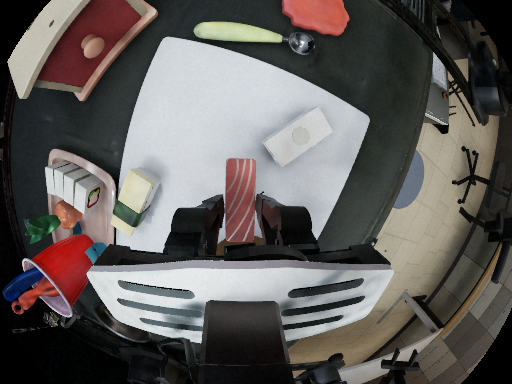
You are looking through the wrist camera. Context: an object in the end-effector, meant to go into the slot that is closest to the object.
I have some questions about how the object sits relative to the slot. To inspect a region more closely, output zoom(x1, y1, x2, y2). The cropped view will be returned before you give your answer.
zoom(160, 170, 320, 330)
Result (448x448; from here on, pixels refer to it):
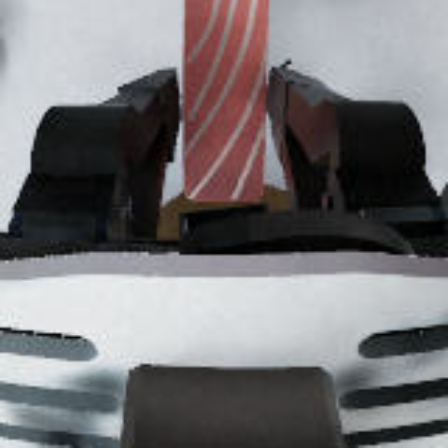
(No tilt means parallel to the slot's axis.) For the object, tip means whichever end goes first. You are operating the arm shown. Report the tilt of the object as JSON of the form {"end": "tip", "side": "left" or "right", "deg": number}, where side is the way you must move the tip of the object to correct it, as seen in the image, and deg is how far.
{"end": "tip", "side": "right", "deg": 9}
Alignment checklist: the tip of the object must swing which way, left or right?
right
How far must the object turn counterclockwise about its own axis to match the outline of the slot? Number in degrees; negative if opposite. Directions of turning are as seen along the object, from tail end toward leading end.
-1
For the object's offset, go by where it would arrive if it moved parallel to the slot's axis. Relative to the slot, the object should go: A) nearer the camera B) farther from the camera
B
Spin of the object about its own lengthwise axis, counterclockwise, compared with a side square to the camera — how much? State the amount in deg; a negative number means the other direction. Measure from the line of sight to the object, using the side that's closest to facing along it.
2
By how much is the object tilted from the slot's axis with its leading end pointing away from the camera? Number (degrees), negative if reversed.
-12
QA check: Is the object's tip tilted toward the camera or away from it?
The tip is tilted 12° toward the camera.
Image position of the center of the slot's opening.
[223, 219]
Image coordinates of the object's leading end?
[223, 195]
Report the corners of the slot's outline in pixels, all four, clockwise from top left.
[184, 213], [262, 204], [265, 224], [183, 234]
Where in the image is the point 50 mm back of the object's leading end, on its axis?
[224, 46]
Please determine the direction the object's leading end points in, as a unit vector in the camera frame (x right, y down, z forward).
[-0.03, 0.99, 0.10]
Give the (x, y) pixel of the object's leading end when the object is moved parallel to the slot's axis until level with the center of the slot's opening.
[228, 226]
